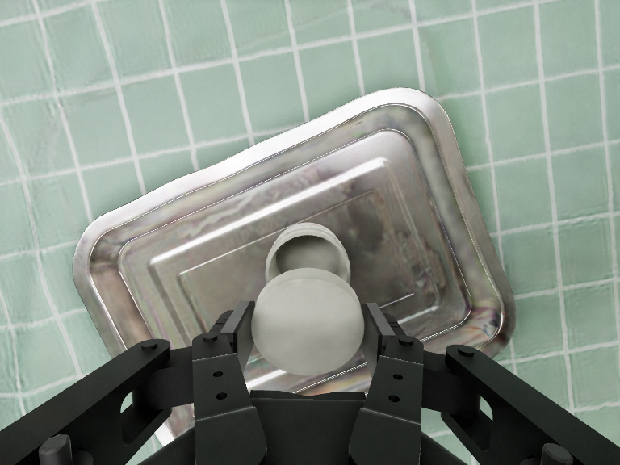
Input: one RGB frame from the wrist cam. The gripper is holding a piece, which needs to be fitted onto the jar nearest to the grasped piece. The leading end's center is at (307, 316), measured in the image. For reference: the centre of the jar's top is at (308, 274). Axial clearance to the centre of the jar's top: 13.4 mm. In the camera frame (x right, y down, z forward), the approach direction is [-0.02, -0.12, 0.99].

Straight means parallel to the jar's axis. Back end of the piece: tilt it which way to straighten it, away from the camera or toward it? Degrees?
Toward the camera, 11°
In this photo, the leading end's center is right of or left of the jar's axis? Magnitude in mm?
Left, 0.6 mm
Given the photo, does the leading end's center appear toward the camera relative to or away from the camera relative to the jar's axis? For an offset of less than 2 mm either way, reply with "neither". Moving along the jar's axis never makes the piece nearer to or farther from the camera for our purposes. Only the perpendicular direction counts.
Away
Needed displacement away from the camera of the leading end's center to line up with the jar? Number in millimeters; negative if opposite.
-18.2
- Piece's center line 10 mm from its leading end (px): (307, 328)
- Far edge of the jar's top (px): (309, 315)
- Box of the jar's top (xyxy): [265, 232, 350, 314]
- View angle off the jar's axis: 14°
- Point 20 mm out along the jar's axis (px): (308, 284)
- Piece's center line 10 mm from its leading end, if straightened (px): (308, 324)
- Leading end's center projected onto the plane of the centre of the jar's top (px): (307, 306)
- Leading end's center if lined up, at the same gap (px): (308, 280)
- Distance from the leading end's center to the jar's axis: 18.2 mm
